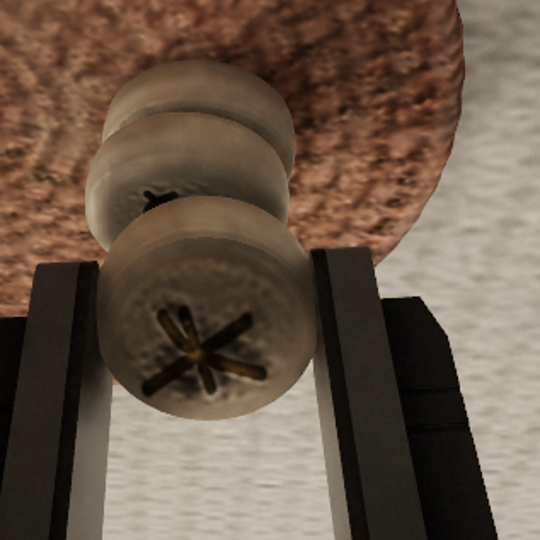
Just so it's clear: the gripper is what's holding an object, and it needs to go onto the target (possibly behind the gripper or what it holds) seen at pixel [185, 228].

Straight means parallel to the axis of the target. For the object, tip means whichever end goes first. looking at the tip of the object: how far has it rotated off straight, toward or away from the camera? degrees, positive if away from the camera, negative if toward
+21°
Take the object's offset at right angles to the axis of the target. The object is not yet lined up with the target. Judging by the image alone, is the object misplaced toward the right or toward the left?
Toward the right
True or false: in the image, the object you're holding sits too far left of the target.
False
